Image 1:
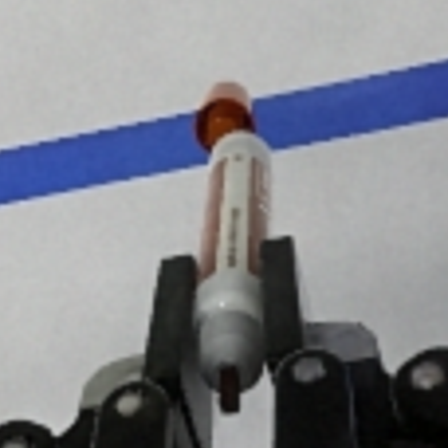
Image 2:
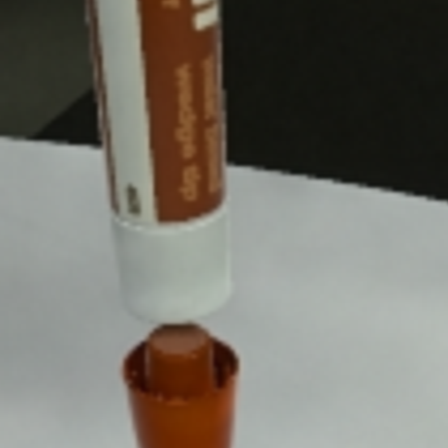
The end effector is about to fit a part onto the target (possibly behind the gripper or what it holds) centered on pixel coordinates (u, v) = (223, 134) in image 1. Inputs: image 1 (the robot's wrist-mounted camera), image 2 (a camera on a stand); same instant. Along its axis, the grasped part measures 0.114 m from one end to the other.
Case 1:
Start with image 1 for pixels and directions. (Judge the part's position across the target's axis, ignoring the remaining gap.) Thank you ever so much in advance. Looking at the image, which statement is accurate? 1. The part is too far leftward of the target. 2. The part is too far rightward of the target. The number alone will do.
2
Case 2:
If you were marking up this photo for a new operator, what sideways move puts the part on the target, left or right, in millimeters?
Left, 6.0 mm
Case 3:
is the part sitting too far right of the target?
yes
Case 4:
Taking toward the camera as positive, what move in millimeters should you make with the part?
6.0 mm
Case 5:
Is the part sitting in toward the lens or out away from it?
out
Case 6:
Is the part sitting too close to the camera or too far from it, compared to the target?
Too far
